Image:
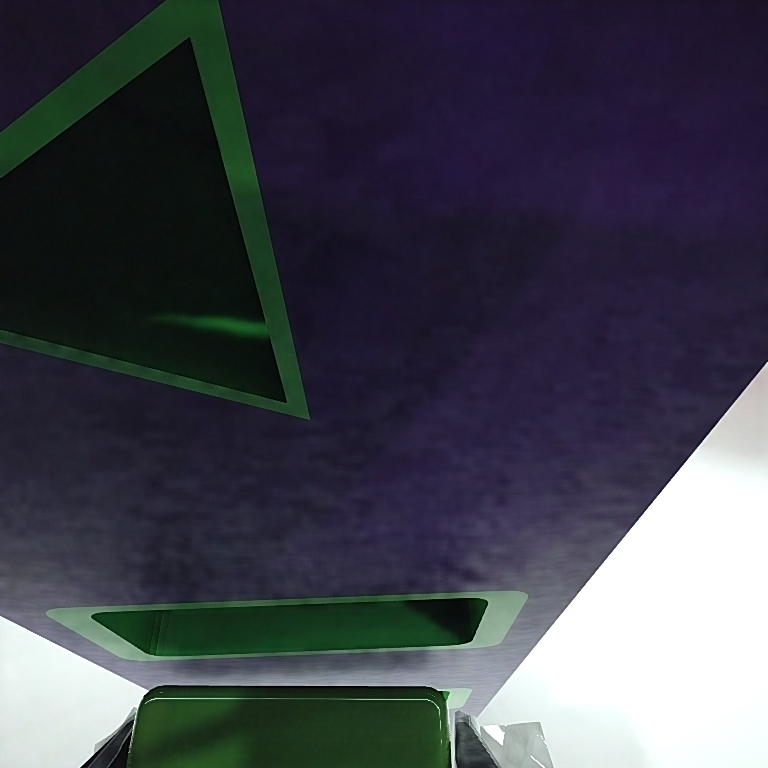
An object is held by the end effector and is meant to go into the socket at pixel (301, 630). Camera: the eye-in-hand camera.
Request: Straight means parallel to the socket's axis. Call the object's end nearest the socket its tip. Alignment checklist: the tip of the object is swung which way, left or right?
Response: right
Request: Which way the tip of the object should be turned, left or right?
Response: It should be turned to the left.
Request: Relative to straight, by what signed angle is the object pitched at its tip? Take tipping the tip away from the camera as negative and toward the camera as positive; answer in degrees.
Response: +2°
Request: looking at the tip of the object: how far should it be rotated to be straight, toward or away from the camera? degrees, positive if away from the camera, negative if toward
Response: +2°
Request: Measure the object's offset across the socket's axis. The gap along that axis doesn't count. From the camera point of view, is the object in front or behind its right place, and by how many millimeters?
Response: Behind, 24 mm
